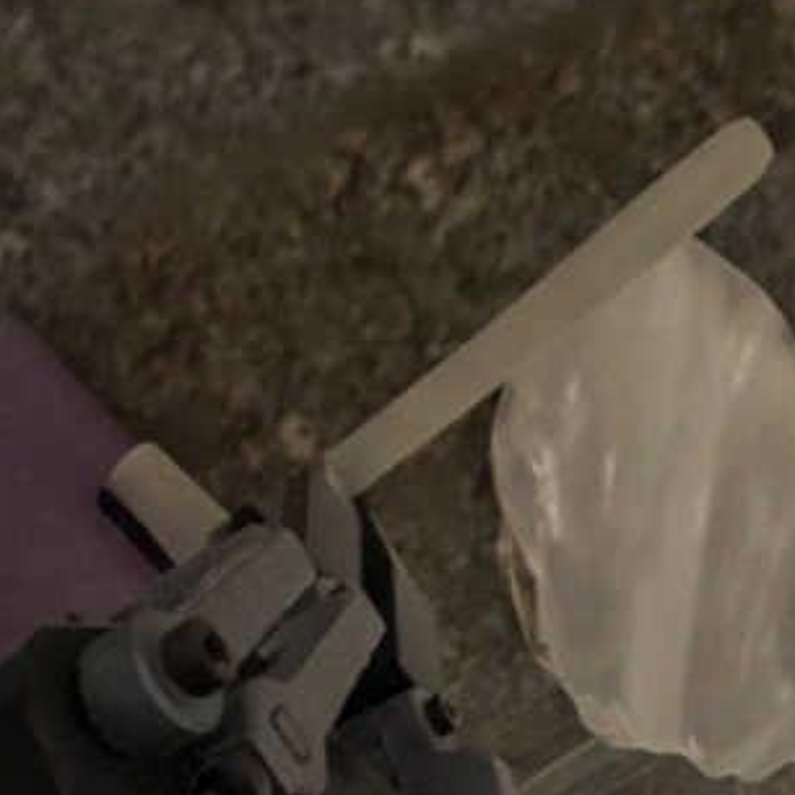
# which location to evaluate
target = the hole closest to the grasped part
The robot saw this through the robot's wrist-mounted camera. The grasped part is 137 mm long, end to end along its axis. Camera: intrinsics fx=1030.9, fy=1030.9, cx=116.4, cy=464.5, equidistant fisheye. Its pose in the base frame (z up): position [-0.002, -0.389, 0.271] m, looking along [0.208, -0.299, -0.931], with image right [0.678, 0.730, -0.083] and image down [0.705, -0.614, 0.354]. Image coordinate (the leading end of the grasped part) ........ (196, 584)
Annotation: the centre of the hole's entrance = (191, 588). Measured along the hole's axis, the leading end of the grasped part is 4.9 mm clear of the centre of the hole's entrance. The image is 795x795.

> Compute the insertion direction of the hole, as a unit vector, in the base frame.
[0.00, -1.00, 0.00]

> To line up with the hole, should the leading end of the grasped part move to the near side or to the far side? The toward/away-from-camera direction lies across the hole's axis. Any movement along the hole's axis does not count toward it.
far side

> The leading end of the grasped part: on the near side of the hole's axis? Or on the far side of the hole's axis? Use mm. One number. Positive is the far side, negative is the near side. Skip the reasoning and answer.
-10.7

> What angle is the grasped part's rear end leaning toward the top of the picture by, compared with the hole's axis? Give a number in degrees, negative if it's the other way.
-1

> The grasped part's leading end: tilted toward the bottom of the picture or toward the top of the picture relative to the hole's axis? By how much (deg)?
up, 1 degree

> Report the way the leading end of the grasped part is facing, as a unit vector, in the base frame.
[-0.02, -1.00, 0.00]

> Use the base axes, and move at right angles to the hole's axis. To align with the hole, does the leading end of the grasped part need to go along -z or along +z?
-z

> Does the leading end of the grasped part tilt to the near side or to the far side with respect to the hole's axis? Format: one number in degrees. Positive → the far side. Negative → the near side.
-1
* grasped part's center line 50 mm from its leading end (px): (409, 423)
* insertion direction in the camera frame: [-0.73, 0.61, 0.30]
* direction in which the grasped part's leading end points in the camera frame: [-0.74, 0.60, 0.29]
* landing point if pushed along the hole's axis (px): (177, 599)
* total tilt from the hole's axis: 1 degree
